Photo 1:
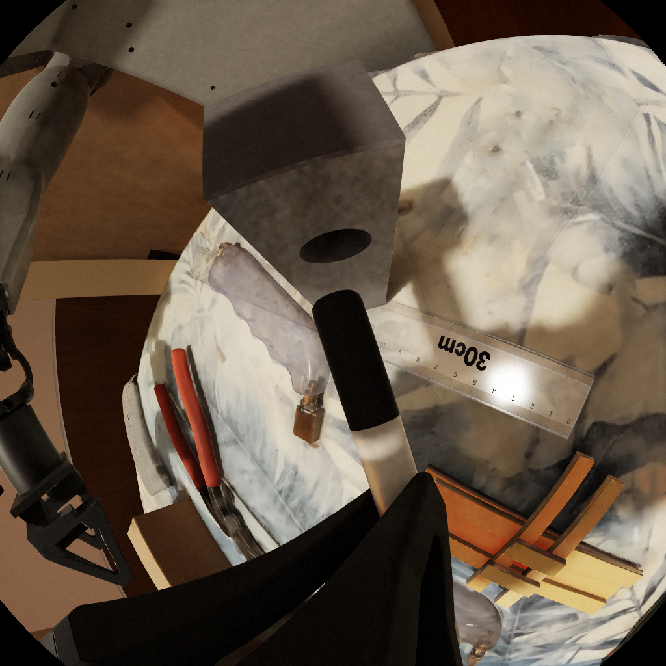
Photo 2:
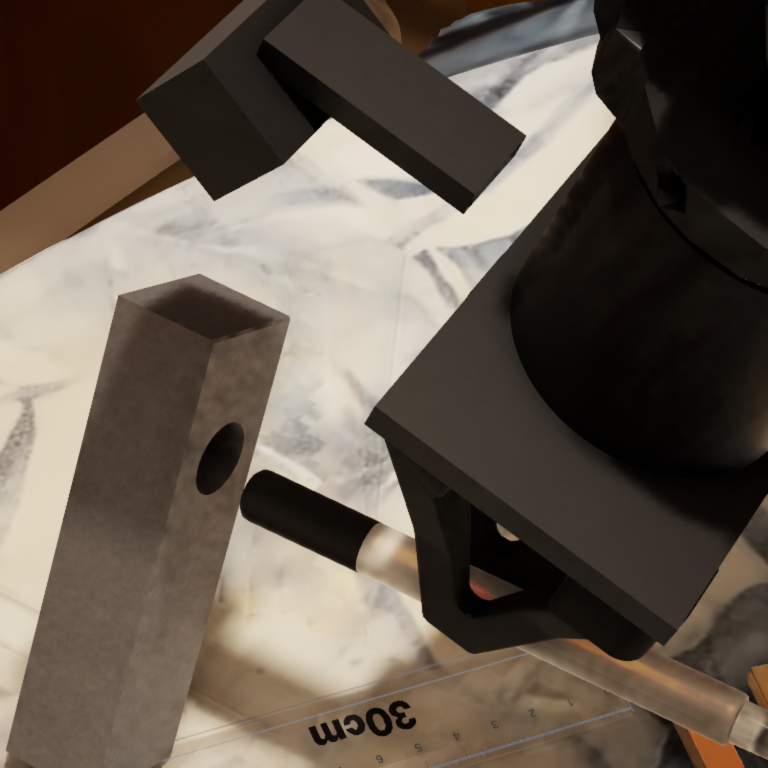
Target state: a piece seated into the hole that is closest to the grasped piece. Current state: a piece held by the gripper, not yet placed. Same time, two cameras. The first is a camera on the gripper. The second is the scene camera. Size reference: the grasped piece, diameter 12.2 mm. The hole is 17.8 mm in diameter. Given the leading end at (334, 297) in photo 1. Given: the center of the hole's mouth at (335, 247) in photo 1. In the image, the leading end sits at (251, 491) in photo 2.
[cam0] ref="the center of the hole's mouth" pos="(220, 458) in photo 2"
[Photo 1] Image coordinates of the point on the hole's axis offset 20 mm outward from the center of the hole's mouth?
(356, 327)

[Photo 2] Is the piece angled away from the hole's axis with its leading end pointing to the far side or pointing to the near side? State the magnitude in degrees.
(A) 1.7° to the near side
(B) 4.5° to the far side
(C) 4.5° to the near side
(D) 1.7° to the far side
C

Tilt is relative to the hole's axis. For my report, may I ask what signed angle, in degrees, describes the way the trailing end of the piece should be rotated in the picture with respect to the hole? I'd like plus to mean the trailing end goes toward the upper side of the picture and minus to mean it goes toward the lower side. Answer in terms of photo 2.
-1.7°

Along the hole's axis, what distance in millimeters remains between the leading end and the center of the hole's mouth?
12 mm

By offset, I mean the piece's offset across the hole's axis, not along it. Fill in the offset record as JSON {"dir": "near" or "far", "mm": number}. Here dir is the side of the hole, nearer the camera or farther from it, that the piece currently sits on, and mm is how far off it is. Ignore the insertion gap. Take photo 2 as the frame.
{"dir": "near", "mm": 2}

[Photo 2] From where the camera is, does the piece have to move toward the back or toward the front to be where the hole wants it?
back

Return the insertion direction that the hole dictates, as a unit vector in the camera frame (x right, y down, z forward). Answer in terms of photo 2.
[-0.83, -0.40, 0.40]

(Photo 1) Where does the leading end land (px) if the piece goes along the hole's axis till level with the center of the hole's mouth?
(323, 254)

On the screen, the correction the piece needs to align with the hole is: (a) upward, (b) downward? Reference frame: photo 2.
(a) upward

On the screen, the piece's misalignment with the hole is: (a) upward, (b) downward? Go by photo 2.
(b) downward

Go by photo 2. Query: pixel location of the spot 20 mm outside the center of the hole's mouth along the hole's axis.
(292, 495)

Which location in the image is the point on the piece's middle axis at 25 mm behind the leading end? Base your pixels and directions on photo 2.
(348, 537)

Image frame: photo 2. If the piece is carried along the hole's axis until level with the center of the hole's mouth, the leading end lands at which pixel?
(209, 470)

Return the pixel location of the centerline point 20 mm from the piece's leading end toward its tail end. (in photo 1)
(360, 378)

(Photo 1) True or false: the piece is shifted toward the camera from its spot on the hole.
False

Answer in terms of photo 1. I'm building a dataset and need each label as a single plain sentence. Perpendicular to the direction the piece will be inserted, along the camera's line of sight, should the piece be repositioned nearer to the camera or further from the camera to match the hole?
It should be repositioned nearer to the camera.

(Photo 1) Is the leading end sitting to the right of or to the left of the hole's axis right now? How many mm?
3 mm left

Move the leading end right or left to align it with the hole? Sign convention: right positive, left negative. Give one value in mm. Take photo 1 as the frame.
3

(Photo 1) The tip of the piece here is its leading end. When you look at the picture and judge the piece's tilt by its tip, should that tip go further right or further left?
The tip should go further right.

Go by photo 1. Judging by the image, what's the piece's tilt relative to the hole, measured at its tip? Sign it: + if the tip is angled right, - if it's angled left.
-4.8°
